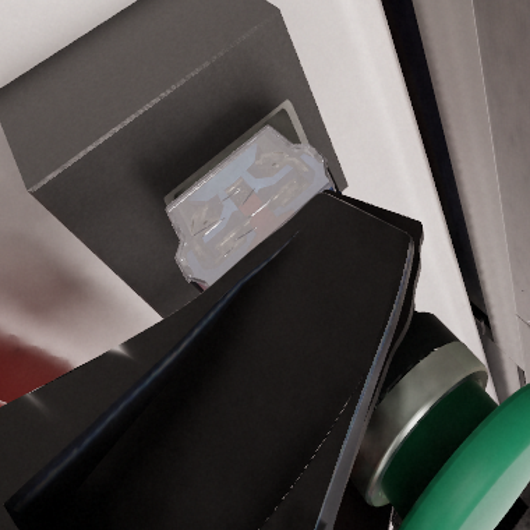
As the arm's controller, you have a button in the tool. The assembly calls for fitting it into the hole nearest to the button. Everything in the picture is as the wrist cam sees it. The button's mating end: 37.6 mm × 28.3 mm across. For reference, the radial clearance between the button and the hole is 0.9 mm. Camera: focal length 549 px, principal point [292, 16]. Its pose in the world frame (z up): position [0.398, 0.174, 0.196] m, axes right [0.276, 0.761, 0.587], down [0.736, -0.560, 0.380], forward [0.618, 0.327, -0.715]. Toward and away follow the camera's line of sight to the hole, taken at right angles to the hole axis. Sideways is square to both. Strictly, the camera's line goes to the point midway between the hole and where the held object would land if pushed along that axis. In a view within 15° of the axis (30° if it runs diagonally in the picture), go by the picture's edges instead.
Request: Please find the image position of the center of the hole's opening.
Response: [248, 179]
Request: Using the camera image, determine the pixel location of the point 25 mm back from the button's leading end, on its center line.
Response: [298, 268]
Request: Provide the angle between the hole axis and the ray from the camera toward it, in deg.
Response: 51.6
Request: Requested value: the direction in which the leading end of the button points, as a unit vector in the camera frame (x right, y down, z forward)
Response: [-0.57, -0.39, 0.72]
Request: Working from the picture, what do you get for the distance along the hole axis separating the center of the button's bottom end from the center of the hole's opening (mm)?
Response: 18
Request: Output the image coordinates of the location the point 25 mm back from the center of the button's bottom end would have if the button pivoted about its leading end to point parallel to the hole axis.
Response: [300, 267]
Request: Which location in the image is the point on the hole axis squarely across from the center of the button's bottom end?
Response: [282, 218]
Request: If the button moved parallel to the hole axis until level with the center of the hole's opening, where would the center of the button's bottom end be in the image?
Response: [205, 154]
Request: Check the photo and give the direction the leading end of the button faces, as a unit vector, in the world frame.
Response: [0.00, 0.02, -1.00]
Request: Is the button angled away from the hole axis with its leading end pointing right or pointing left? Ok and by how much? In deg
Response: 1.1 degrees right
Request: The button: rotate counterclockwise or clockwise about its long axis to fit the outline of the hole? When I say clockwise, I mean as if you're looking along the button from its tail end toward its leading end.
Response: Clockwise
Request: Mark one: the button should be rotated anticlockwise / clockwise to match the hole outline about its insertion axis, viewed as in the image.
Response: clockwise
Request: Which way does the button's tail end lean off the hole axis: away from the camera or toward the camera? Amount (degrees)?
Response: 0.2 degrees away
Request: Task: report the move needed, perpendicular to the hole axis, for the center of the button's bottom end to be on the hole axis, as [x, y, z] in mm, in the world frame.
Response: [19.6, 6.4, 0.0]
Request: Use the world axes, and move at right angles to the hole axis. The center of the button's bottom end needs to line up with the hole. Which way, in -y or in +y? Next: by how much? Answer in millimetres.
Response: 6 mm +y
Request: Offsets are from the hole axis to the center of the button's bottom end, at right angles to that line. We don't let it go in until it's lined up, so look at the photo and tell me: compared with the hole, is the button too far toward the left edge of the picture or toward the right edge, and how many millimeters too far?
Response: Toward the left edge, 4 mm
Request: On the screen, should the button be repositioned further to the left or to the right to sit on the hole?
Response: It should be repositioned further to the right.
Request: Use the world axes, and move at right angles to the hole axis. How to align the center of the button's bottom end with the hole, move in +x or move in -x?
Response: +x
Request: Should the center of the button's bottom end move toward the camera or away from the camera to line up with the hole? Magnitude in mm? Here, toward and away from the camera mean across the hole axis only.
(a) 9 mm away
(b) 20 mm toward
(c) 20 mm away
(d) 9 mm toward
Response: c
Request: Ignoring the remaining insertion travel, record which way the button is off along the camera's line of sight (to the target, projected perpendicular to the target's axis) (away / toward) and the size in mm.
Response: Toward, 20 mm
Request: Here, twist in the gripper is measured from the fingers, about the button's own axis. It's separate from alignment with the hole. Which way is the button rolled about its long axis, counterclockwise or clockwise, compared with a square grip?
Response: Counterclockwise
